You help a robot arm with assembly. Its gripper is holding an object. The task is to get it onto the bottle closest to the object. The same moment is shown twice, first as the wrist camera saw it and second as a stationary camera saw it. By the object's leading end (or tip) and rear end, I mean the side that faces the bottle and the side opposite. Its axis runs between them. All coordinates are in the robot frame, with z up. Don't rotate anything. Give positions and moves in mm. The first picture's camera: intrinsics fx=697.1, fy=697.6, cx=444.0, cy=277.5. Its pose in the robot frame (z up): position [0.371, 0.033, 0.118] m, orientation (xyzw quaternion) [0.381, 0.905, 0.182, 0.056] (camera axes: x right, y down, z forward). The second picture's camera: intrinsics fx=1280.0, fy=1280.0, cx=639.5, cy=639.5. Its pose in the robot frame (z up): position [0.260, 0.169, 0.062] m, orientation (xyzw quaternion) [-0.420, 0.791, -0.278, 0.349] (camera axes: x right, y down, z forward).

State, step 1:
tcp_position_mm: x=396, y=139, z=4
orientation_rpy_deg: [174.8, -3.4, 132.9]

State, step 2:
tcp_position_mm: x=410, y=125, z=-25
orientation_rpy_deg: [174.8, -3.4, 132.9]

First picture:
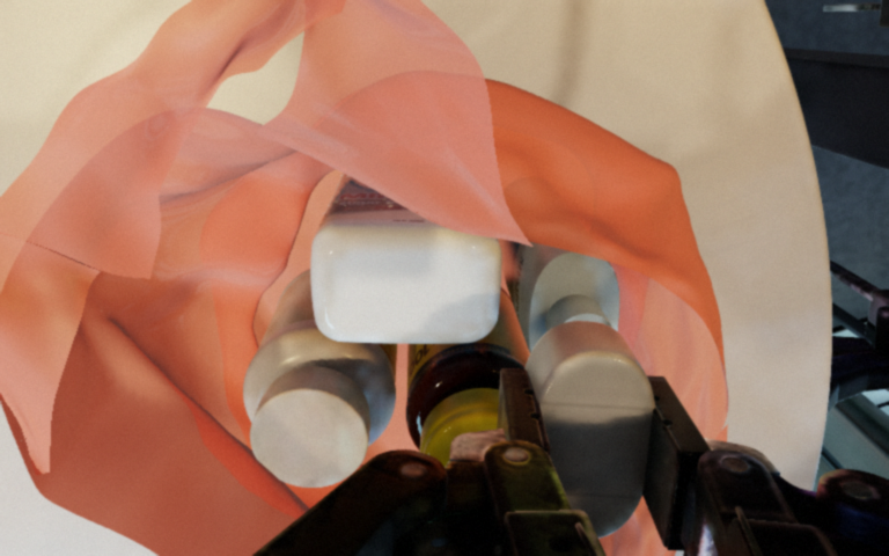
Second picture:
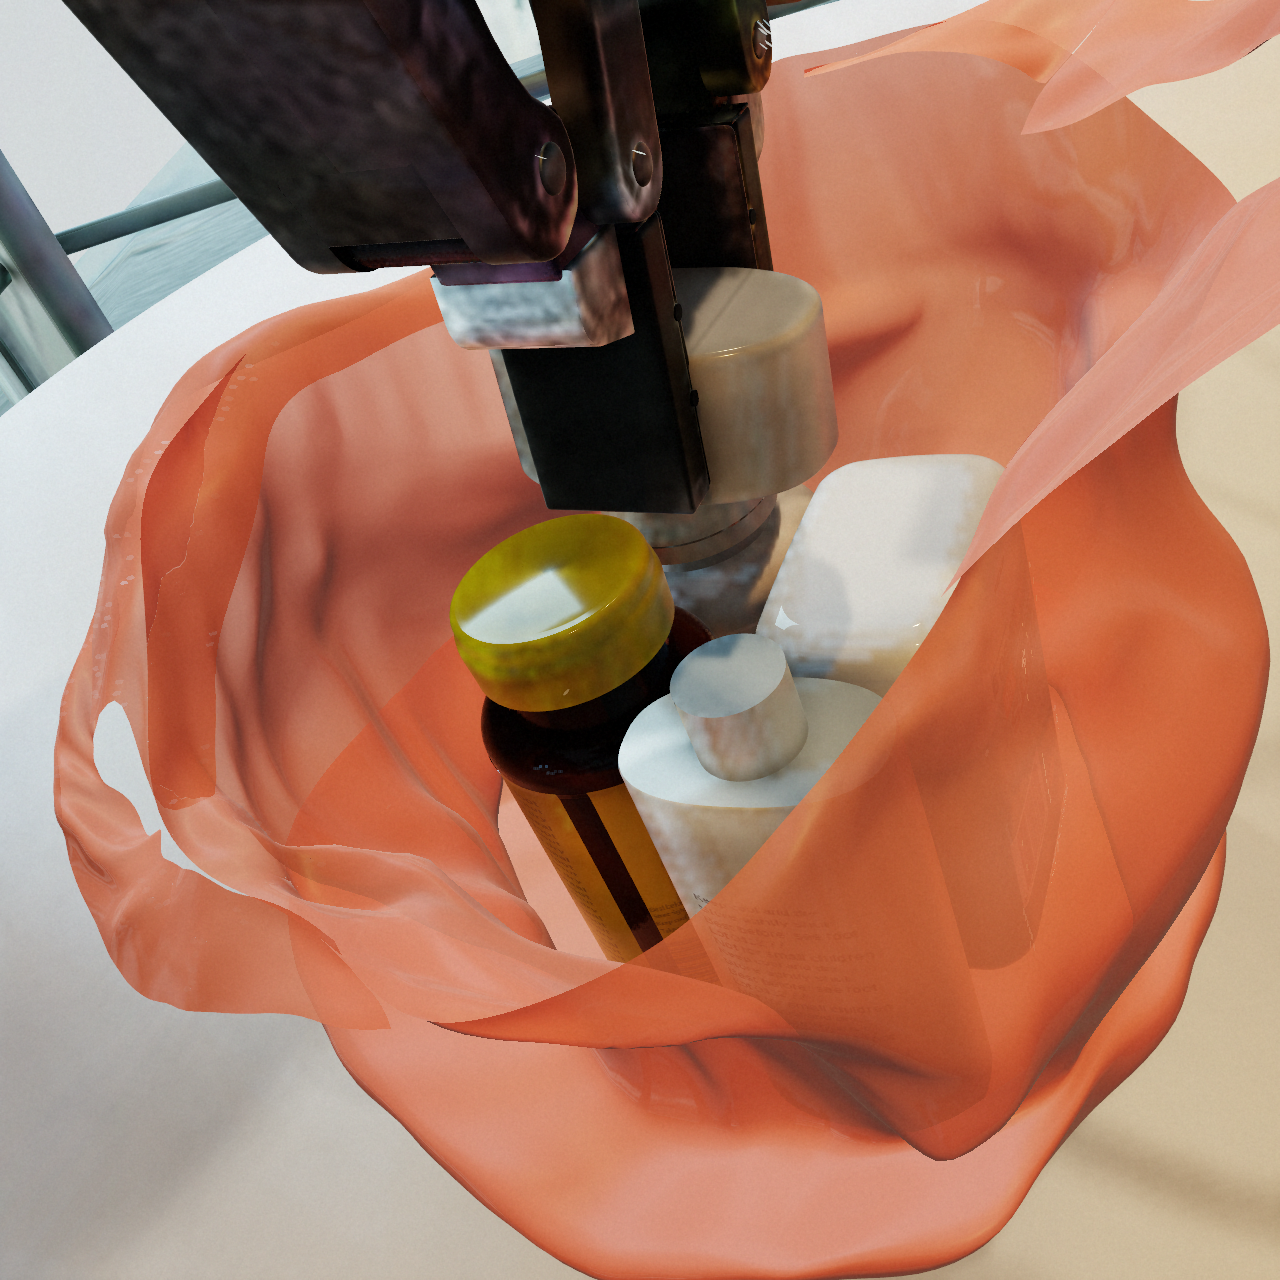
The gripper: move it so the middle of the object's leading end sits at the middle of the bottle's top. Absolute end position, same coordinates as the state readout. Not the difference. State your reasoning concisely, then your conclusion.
Now at x=410, y=125, z=-25
Move by x=-7, y=7, z=-34
x: 410 - 7 = 403
y: 125 + 7 = 132
z: -25 - 34 = -59
Answer: x=403, y=132, z=-59
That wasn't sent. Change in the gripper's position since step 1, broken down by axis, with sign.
x=14, y=-14, z=-29
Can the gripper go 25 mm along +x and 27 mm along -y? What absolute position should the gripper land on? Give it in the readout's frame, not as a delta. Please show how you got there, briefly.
Now at x=410, y=125, z=-25
Move by x=25, y=-27, z=0
x: 410 + 25 = 435
y: 125 - 27 = 98
z: -25 + 0 = -25
Answer: x=435, y=98, z=-25
